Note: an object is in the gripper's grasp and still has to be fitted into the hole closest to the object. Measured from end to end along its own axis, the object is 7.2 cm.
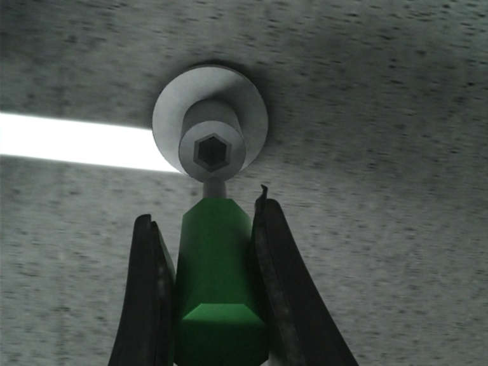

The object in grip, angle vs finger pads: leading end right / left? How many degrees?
1 deg right
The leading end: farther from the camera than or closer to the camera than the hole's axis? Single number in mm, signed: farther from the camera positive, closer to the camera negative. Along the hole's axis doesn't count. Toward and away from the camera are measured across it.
5.0
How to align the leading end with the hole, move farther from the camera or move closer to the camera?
Closer
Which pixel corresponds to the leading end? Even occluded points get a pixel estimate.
(214, 179)
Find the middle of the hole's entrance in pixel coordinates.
(212, 153)
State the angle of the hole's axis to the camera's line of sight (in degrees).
18
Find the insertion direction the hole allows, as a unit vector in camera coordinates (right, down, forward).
[-0.08, -0.38, 0.92]
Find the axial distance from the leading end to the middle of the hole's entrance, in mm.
11.0
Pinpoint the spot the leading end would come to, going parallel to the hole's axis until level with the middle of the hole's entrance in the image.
(213, 167)
